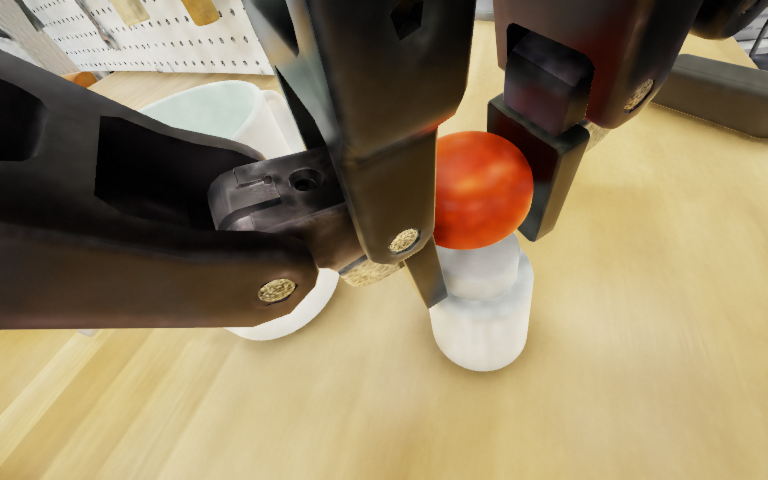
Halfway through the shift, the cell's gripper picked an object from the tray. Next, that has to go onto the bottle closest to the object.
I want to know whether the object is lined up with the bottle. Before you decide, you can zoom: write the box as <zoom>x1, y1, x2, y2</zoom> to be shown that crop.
<zoom>350, 160, 580, 390</zoom>
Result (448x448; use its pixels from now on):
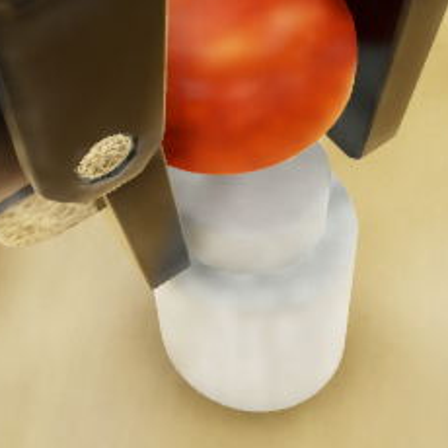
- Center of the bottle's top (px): (243, 167)
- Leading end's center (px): (222, 71)
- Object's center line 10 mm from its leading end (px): (218, 17)
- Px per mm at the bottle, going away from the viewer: 5.8
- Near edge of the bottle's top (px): (247, 237)
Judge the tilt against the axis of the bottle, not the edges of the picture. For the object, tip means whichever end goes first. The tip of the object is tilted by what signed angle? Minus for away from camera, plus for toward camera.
-10°
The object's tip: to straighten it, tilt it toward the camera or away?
Toward, by 10°.
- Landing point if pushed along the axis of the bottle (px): (226, 141)
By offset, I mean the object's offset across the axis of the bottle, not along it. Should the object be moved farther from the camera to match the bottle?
No
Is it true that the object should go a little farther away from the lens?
No
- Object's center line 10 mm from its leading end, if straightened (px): (218, 6)
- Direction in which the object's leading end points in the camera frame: [0.26, 0.49, 0.83]
